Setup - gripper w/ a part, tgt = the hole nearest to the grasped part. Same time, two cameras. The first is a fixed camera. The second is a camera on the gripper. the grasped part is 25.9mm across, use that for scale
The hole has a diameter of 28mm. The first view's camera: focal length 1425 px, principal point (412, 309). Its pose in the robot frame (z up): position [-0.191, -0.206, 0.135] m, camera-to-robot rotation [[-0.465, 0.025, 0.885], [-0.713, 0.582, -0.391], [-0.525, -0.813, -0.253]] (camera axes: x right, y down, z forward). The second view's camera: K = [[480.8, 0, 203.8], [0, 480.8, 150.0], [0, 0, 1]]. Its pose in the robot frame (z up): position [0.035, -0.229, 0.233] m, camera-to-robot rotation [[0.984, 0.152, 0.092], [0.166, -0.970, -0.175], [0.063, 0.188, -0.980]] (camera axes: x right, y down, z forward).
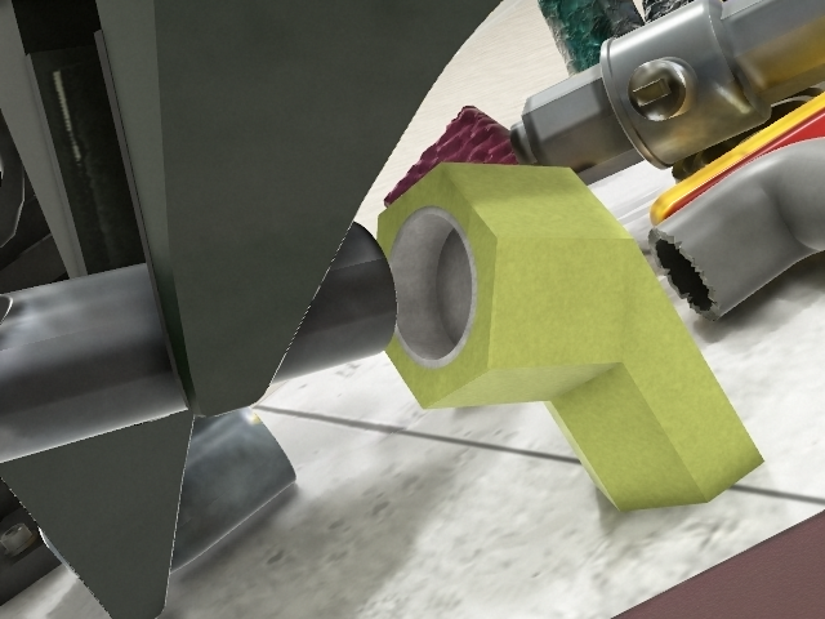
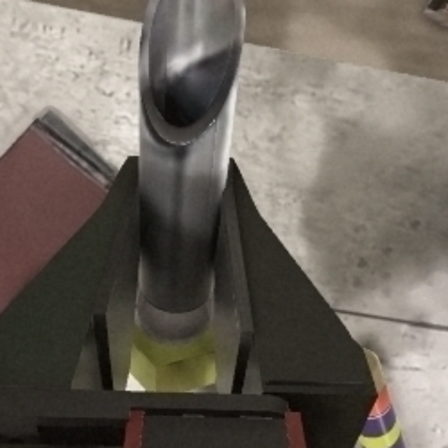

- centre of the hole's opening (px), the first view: (429, 287)
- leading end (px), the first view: (357, 287)
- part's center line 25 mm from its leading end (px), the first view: (240, 317)
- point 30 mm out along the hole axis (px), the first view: (292, 289)
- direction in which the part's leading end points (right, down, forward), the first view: [0.81, -0.22, 0.55]
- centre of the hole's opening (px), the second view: (174, 304)
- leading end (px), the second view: (176, 282)
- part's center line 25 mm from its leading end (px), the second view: (179, 230)
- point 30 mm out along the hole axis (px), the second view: (177, 260)
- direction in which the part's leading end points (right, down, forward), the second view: [-0.07, 0.83, 0.55]
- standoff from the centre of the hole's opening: 16 mm
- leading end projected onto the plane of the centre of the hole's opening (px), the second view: (175, 304)
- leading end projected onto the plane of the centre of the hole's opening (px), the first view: (428, 286)
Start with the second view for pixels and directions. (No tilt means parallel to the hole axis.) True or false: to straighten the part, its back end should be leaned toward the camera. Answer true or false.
true
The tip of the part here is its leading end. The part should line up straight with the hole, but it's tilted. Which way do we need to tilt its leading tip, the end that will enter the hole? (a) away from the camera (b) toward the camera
a
